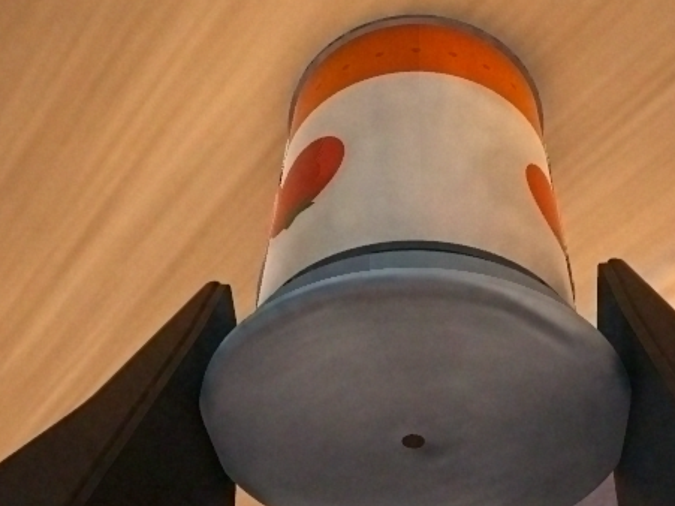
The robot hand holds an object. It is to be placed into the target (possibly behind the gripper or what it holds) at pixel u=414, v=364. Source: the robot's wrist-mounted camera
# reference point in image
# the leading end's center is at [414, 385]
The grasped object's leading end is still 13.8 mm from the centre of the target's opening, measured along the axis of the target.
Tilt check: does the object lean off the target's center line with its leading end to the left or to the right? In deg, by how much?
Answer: right, 0.1°

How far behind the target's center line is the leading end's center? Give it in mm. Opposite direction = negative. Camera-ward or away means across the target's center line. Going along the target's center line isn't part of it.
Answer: -12.4

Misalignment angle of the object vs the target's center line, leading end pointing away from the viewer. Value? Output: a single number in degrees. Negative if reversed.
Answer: -0.3

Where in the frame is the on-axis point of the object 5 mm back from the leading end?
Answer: [414, 420]

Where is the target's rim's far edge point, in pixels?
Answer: [414, 457]

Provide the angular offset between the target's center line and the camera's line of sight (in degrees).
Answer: 48.9°

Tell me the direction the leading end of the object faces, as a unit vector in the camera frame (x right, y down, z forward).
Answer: [0.04, -0.68, 0.73]

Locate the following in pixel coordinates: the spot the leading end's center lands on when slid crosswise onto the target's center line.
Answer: [414, 450]

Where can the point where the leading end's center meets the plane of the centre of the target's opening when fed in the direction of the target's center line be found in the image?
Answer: [414, 299]
